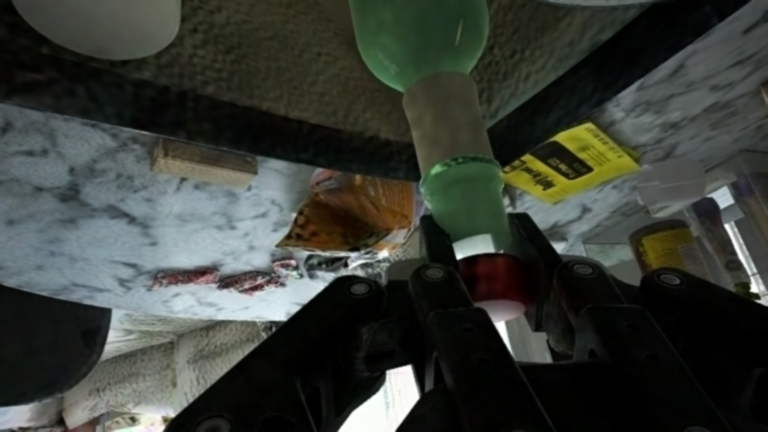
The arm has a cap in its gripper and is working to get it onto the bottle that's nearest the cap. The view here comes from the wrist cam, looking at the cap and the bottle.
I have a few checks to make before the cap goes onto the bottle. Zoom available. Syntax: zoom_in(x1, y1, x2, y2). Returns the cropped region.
zoom_in(420, 240, 540, 360)
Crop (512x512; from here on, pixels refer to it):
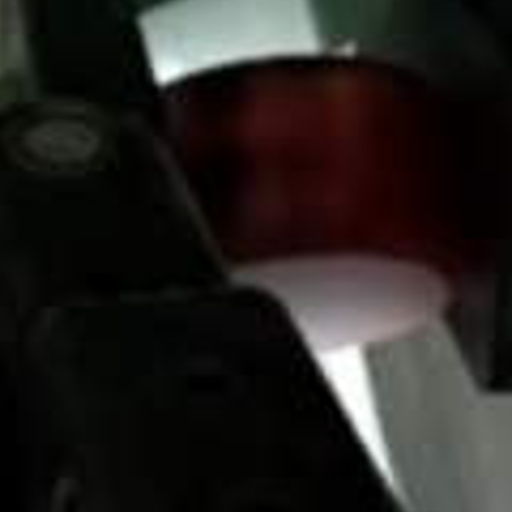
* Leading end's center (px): (264, 126)
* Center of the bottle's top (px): (243, 34)
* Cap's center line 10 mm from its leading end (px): (285, 262)
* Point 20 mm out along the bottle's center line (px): (310, 310)
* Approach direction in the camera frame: [-0.15, -0.90, 0.41]
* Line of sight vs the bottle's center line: 71°
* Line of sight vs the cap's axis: 67°
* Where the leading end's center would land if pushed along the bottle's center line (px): (242, 36)
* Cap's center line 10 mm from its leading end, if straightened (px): (298, 265)
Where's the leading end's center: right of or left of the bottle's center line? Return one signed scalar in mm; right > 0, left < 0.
0
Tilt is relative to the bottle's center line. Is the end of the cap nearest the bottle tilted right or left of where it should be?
right
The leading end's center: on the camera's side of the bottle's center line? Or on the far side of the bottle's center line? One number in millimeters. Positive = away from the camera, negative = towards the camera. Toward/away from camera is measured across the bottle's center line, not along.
0
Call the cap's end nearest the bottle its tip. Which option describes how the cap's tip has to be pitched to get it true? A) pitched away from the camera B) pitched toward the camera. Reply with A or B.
B
